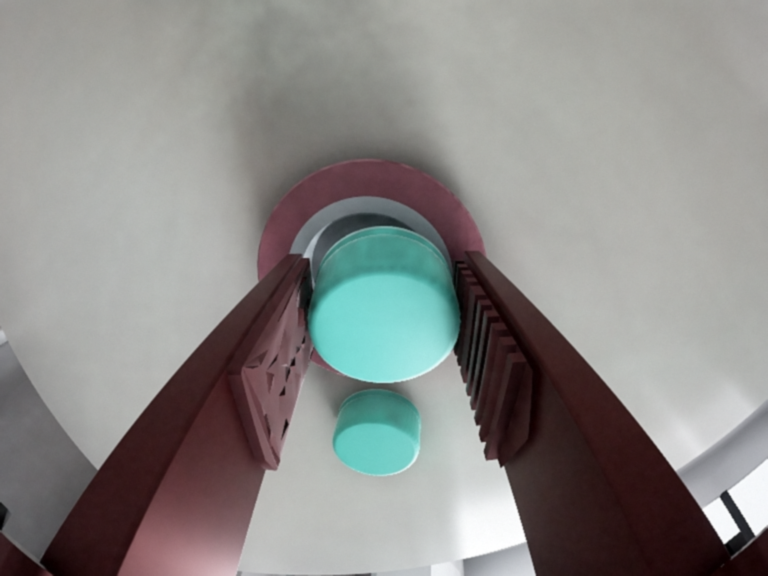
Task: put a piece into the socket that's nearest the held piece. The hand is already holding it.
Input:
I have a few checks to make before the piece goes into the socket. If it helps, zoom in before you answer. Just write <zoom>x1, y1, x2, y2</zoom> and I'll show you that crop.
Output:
<zoom>220, 140, 510, 430</zoom>
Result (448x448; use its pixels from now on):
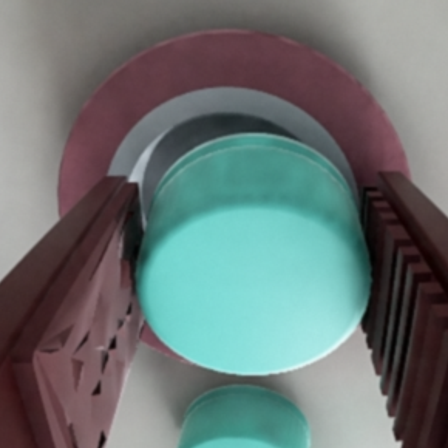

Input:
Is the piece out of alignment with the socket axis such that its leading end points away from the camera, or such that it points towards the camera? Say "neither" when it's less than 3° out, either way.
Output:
towards

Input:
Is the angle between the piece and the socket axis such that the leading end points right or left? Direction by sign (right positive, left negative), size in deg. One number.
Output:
-9

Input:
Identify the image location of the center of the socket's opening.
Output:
(227, 219)

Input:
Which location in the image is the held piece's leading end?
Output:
(253, 229)

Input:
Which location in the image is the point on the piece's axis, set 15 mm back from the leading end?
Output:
(253, 290)

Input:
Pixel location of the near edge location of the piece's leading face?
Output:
(287, 137)

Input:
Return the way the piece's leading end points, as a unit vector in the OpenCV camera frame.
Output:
[-0.01, -0.55, 0.84]

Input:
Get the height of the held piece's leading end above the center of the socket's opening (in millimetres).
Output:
4 mm

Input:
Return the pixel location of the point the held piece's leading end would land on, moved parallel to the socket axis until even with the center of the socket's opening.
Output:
(255, 220)
